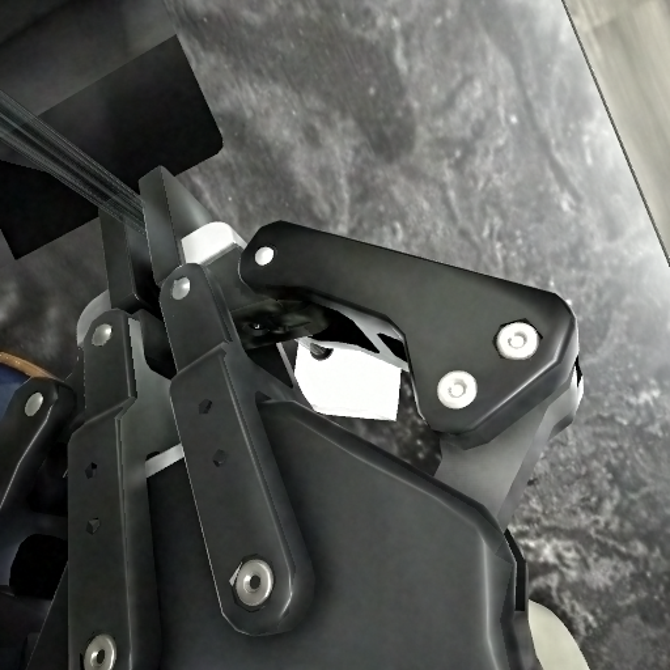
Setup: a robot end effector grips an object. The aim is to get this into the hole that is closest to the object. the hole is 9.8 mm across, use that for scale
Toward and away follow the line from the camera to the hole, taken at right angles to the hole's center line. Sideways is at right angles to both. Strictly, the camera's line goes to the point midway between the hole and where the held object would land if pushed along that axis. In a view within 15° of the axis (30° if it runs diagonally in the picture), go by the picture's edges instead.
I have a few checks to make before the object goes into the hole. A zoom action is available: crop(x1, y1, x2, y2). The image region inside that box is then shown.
crop(260, 270, 400, 410)
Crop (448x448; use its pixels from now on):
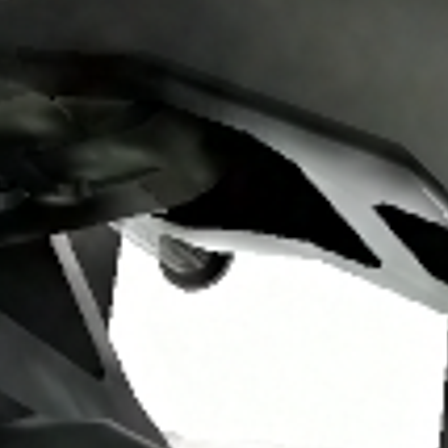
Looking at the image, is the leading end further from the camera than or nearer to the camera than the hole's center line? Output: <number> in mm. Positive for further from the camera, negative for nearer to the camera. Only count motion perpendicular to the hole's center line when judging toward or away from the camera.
-2.4
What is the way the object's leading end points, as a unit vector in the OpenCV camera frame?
[0.37, 0.30, 0.88]
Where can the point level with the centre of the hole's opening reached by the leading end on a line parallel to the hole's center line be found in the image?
(209, 258)
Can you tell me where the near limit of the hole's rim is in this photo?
(225, 266)
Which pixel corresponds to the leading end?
(189, 246)
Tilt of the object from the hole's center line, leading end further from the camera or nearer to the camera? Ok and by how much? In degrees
Hard to tell from this view: somewhere between 10° nearer and 31° further. I'd look again from closer, or from another side.
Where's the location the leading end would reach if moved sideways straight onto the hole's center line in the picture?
(175, 237)
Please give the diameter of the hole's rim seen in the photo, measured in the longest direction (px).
73
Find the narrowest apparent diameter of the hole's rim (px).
65
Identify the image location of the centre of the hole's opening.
(196, 250)
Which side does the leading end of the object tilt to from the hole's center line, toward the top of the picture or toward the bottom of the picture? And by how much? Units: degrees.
Can't tell exactly from this view: somewhere between 8° up and 32° down. A closer look or another angle would help.
